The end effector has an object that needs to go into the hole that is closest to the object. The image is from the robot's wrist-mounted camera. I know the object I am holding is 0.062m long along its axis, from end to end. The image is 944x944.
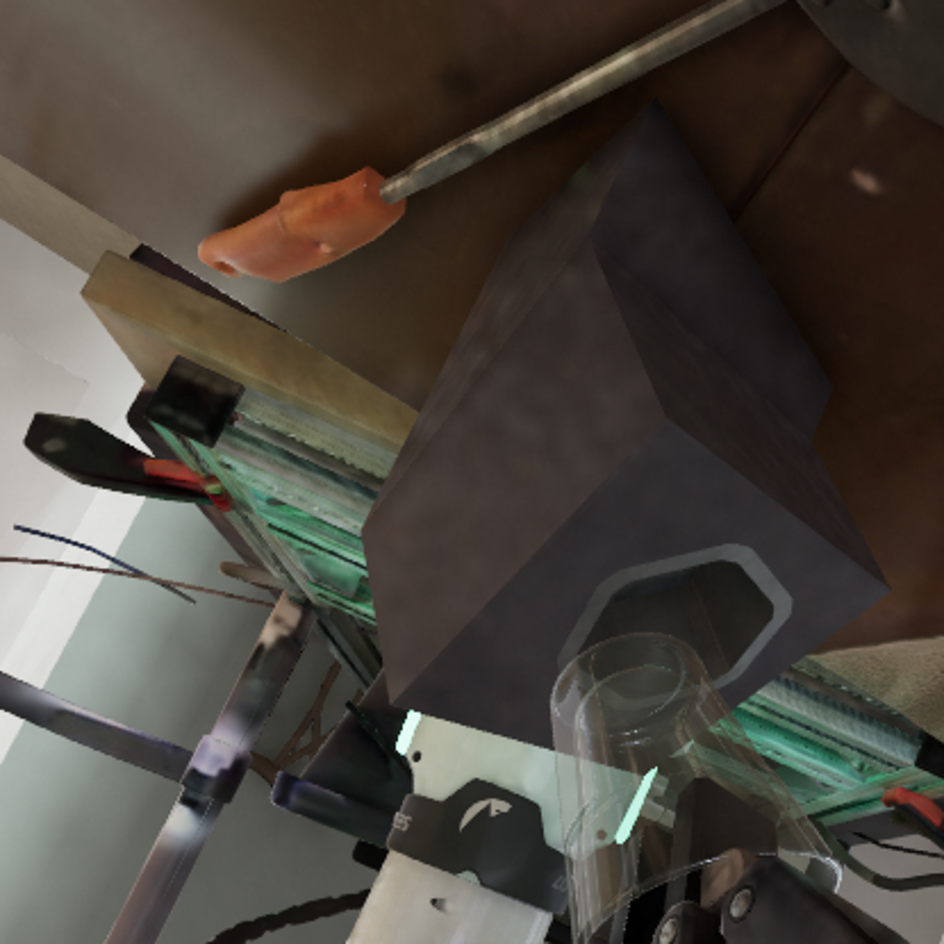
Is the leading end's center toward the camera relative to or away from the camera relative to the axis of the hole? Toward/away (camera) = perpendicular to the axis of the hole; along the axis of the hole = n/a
away
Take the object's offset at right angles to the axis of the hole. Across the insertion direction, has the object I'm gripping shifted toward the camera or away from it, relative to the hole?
It has shifted away from the camera.
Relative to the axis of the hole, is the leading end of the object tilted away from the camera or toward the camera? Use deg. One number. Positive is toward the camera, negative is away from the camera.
-4
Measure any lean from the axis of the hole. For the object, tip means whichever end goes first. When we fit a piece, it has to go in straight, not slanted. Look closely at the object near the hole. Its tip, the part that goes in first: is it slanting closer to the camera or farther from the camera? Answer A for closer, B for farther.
B
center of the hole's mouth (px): (676, 636)
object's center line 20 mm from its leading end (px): (649, 753)
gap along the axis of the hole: 3.5 mm
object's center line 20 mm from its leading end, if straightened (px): (648, 757)
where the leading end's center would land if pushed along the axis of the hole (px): (621, 673)
